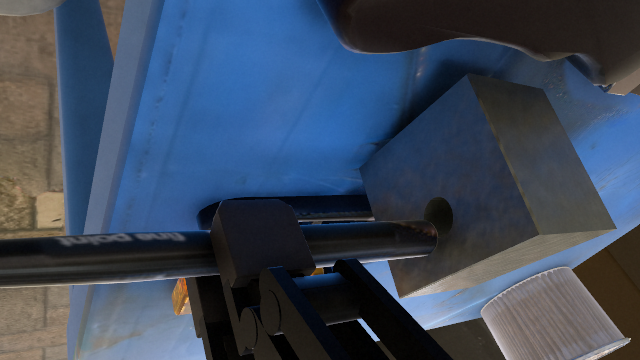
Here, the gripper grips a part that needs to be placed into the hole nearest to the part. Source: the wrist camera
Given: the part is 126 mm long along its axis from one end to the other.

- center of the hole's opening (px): [437, 217]
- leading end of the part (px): [427, 237]
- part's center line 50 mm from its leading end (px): [283, 245]
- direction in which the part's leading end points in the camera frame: [0.84, 0.03, 0.55]
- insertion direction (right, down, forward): [0.84, 0.02, 0.55]
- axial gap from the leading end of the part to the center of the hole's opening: 2.4 mm
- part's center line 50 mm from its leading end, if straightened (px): [283, 247]
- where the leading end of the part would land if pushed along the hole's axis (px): [432, 237]
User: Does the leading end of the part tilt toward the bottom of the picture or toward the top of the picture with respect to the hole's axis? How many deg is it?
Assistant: down, 1 deg
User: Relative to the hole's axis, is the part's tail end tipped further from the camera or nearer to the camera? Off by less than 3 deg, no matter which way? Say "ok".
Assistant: ok
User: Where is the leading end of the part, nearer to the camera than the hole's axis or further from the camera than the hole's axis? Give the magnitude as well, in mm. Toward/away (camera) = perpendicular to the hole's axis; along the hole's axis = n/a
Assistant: further, 2.6 mm
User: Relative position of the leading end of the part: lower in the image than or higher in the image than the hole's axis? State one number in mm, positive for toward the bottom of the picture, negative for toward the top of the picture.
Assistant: +6.0
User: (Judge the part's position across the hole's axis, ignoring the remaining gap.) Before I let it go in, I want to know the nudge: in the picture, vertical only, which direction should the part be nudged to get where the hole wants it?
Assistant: Up
